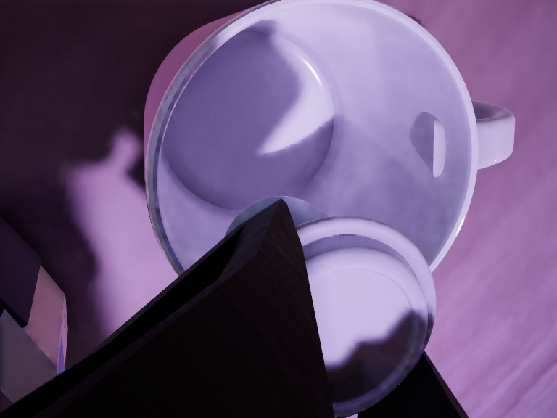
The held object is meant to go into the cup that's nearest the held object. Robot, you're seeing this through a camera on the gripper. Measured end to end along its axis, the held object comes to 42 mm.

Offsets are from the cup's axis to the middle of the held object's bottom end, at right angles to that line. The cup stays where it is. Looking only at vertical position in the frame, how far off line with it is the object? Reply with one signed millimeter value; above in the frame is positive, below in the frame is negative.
-14.2 mm
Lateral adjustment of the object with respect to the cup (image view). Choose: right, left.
Right
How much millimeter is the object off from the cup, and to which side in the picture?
12.5 mm to the left
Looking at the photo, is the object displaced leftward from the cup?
Yes
